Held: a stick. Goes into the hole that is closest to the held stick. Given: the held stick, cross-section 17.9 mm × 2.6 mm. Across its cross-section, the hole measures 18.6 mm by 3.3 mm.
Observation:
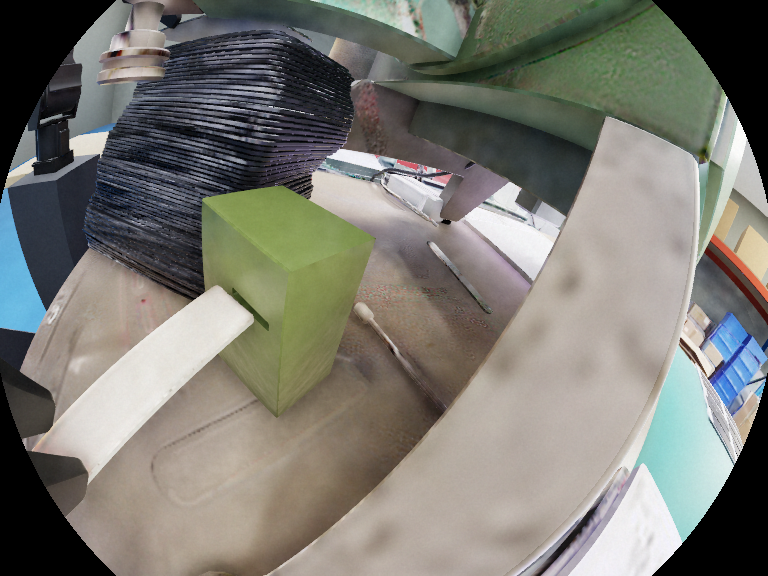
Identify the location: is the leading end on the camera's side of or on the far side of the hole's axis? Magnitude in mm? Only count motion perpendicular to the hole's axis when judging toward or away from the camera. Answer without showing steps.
3.5 mm to the far side
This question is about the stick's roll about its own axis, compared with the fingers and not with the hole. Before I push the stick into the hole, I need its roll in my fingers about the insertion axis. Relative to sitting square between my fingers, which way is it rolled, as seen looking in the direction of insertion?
Clockwise
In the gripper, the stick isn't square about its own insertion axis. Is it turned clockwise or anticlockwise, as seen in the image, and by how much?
clockwise, 3.5°
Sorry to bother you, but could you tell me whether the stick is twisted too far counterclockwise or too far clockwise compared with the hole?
Clockwise
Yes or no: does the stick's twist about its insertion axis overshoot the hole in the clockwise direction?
Yes
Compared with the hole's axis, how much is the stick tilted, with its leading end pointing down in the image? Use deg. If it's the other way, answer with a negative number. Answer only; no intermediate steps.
-10.8
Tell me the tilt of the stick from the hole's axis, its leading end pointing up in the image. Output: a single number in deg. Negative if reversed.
10.8
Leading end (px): [235, 301]
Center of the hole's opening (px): [249, 308]
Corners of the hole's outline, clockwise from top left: [232, 286], [269, 323], [268, 332], [232, 295]
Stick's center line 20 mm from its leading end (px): [183, 342]
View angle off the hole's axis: 64.9°
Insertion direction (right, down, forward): [0.51, -0.35, 0.79]
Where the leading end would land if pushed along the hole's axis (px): [239, 299]
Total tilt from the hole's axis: 10.8°
